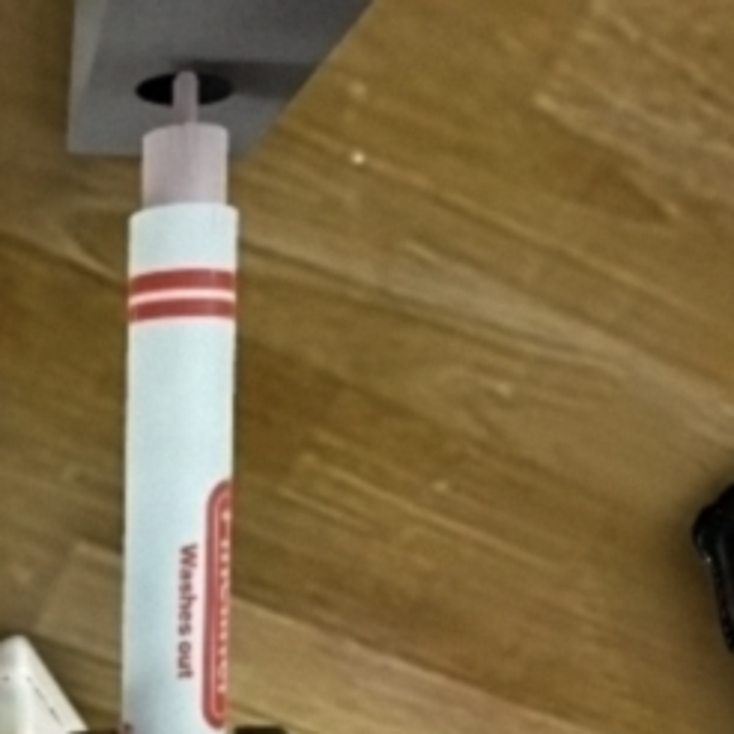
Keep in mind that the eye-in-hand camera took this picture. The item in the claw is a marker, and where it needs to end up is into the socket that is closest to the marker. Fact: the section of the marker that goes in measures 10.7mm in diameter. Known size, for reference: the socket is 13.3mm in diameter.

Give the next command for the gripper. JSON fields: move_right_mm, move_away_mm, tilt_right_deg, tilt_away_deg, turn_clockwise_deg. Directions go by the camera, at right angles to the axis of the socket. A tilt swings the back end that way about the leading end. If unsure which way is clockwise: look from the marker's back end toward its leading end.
{"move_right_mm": 0.0, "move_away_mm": 7.3, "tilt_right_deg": -4, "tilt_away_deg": -1, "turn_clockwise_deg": 0}
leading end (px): x=186, y=71
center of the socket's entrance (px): x=184, y=90
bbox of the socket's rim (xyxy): [134, 72, 235, 106]
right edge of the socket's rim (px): x=235, y=89
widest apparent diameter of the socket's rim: 101 px
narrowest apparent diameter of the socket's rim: 34 px
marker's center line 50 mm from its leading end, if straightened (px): x=155, y=465
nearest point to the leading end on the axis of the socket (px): x=184, y=90
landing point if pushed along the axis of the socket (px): x=186, y=71
